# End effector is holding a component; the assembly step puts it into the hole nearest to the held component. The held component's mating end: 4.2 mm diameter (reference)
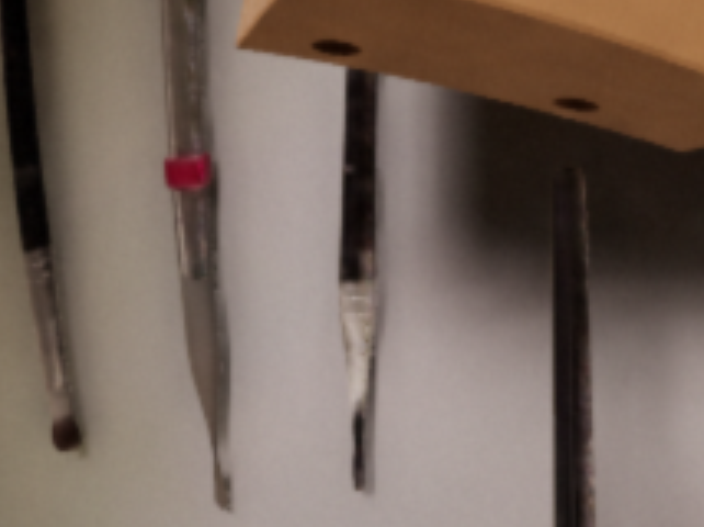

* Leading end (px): (567, 167)
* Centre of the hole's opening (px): (575, 104)
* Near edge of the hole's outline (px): (576, 98)
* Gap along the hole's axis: 7 mm
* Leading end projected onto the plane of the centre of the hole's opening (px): (577, 109)
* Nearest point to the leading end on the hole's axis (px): (566, 163)

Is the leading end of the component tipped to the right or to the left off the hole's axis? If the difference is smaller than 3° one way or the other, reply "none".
Left

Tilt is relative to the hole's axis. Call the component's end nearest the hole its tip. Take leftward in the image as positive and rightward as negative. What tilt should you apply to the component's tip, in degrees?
-8.6°

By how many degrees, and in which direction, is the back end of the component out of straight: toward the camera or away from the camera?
14.2°, toward the camera

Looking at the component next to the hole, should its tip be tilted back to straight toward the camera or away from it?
Its tip should be tilted back toward the camera.
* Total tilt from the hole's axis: 16.5°
